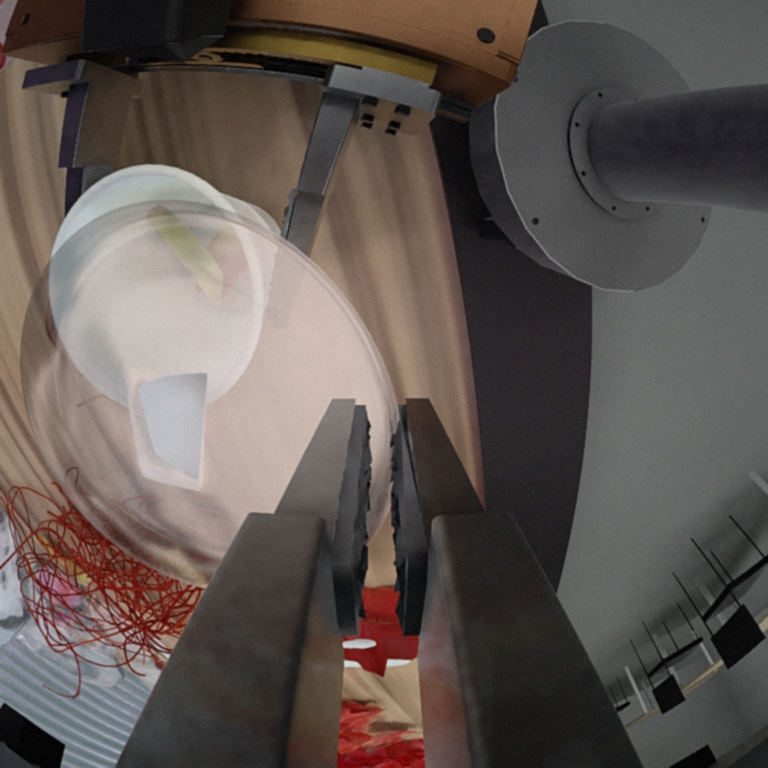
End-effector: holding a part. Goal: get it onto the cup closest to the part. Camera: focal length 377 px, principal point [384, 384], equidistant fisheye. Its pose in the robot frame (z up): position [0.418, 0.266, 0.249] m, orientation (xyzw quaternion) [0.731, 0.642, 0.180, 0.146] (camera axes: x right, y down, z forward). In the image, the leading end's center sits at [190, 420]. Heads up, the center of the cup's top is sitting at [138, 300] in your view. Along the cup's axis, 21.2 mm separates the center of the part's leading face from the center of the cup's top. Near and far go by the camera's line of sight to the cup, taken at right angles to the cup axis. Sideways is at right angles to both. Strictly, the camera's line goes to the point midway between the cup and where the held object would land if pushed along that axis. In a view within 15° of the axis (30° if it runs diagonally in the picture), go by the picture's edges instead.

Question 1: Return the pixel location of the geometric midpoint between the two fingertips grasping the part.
[380, 438]
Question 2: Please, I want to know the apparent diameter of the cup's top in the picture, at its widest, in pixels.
253 px
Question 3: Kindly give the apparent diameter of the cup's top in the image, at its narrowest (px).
210 px
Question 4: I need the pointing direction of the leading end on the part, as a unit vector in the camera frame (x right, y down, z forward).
[-0.01, -0.37, 0.93]
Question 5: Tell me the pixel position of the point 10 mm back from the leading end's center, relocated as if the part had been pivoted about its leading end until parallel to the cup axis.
[173, 446]
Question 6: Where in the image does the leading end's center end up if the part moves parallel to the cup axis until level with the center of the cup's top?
[218, 379]
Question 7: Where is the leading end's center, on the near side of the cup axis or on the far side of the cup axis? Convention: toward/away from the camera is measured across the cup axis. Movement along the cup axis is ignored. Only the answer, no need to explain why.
near side
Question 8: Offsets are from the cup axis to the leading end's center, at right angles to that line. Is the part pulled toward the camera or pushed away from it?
pulled
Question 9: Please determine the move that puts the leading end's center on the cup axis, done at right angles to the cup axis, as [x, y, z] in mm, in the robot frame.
[-25.8, -17.3, 0.0]
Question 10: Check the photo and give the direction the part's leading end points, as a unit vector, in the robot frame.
[0.09, 0.06, -0.99]
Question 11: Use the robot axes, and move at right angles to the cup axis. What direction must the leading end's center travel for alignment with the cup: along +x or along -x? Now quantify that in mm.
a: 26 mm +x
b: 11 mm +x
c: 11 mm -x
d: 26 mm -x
d
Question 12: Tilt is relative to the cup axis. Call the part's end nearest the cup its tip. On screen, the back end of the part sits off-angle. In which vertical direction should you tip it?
Down
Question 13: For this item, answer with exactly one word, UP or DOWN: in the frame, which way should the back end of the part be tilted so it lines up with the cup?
DOWN
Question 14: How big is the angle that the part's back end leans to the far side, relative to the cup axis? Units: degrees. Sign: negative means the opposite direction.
0.8
